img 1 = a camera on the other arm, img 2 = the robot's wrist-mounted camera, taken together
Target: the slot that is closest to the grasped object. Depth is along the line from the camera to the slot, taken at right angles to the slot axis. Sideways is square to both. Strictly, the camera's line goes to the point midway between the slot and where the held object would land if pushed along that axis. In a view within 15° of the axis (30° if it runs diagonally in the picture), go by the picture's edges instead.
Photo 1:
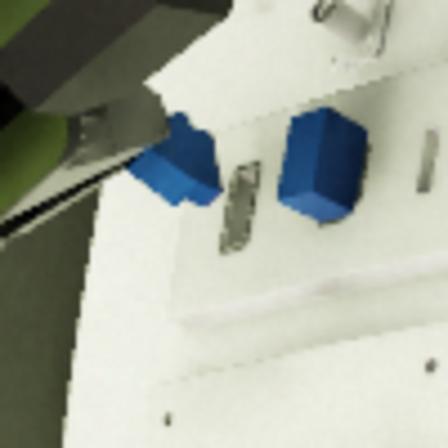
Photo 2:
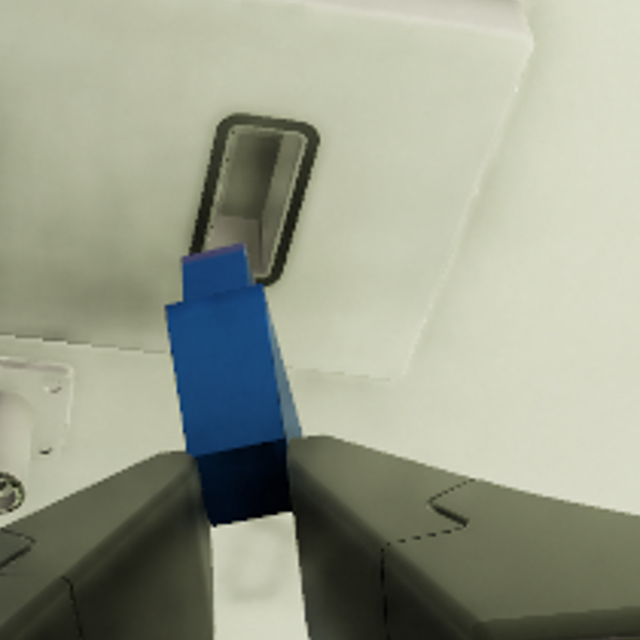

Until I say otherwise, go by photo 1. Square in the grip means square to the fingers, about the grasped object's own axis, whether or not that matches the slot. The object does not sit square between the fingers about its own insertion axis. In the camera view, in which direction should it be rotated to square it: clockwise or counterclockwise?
Clockwise
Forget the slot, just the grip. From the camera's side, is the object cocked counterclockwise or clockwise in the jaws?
counterclockwise
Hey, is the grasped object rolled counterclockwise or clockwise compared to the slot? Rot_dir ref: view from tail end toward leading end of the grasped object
Counterclockwise
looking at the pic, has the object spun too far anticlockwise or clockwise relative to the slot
anticlockwise
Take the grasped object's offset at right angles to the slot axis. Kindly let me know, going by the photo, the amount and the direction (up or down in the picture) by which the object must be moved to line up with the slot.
Down, 4.7 mm
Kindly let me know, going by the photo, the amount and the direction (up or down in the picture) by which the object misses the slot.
Up, 4.7 mm
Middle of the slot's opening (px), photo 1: [239, 207]
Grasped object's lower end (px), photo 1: [209, 170]
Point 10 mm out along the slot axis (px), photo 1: [213, 194]
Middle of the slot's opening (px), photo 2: [250, 205]
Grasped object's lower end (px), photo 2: [232, 317]
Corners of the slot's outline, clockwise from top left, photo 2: [234, 127], [303, 137], [265, 276], [202, 268]
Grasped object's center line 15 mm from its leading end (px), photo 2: [240, 408]
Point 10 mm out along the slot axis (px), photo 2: [254, 261]
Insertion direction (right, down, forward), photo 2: [0.03, -0.72, 0.69]
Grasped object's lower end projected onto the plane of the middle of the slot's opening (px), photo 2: [228, 235]
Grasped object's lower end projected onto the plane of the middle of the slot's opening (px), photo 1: [247, 189]
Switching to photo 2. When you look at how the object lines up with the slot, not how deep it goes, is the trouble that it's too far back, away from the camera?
Yes
